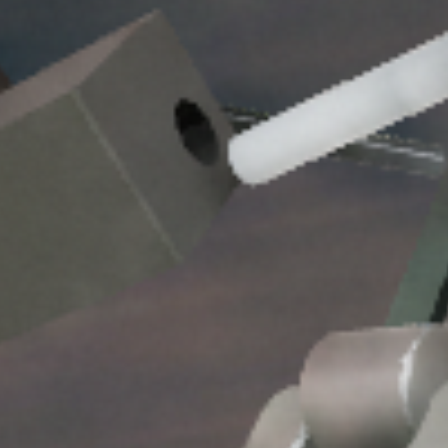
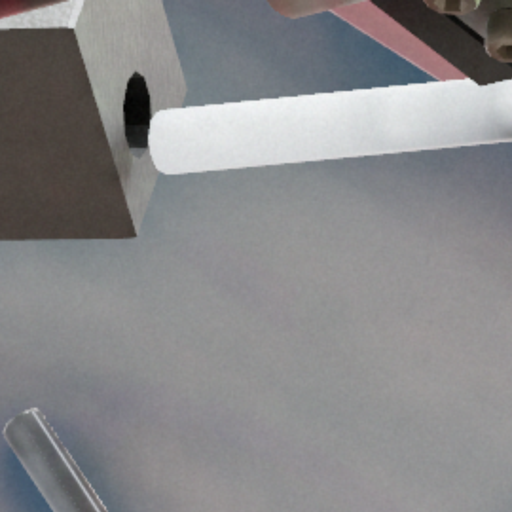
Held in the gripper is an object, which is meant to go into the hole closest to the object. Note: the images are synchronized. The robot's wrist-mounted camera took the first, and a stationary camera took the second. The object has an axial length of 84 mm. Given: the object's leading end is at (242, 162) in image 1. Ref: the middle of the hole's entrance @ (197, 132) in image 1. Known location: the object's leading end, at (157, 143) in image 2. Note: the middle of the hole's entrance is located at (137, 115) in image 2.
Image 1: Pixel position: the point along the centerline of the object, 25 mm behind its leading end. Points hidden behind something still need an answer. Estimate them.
(409, 84)

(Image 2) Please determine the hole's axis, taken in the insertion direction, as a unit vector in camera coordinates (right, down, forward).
[-0.95, 0.00, 0.33]

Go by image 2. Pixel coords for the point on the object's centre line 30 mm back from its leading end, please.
(437, 115)

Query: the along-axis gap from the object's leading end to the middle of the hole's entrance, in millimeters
3.7 mm

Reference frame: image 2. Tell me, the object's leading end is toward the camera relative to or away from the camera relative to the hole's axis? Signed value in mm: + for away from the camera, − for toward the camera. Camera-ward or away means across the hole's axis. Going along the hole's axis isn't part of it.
-4.8

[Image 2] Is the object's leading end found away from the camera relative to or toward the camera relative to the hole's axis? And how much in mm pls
Toward, 4.8 mm

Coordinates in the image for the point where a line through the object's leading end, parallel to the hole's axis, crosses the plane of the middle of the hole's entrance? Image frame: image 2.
(122, 144)

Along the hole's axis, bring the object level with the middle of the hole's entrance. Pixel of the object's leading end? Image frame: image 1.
(217, 173)

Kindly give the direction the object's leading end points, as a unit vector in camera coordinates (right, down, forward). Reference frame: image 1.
[-0.78, 0.32, 0.54]

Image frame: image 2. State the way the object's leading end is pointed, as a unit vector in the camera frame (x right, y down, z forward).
[-0.93, 0.07, 0.36]

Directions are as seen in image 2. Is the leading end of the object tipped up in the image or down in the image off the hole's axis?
Down

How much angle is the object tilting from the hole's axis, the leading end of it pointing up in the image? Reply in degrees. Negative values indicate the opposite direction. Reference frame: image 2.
-4.2

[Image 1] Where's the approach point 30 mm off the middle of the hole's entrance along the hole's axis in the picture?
(403, 32)

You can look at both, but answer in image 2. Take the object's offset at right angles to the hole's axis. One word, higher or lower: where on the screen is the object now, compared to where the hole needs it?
lower

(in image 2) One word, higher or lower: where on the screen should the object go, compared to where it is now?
higher

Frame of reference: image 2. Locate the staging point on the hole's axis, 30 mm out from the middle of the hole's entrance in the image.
(418, 108)
